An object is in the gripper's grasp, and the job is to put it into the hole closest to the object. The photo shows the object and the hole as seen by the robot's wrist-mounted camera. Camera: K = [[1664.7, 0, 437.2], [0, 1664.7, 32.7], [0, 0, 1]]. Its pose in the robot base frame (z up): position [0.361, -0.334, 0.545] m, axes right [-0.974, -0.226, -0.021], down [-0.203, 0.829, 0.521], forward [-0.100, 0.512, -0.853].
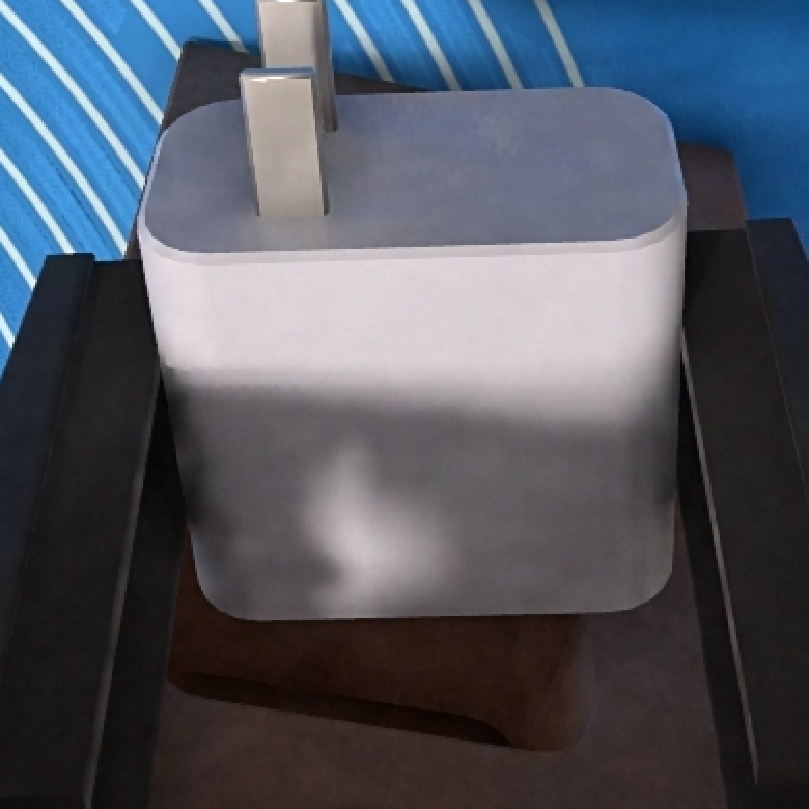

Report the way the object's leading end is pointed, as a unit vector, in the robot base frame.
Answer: [-0.27, 0.96, 0.00]
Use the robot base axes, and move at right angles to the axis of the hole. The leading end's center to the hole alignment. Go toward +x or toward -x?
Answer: +x
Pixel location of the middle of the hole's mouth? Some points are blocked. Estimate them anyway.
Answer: (377, 621)
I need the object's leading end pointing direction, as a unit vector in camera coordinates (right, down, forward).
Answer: [0.05, 0.86, 0.52]
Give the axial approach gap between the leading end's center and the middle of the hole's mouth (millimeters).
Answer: 16.8 mm
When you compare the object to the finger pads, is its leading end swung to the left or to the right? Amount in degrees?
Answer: Left, 1°
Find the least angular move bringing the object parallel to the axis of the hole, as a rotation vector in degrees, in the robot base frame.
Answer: [0, 0, -16]
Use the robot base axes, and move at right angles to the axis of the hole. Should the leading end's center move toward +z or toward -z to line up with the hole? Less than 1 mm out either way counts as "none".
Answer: none
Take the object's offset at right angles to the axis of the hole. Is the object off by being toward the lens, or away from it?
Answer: Away from the lens, 0.7 mm.
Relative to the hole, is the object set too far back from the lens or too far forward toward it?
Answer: Too far back from the lens, 0.7 mm.
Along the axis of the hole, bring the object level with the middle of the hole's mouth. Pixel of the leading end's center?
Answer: (400, 624)
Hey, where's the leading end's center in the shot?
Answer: (435, 519)
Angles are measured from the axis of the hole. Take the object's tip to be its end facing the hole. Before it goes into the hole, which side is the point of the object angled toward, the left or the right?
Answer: It's angled toward the right.
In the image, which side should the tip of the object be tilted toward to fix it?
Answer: Left
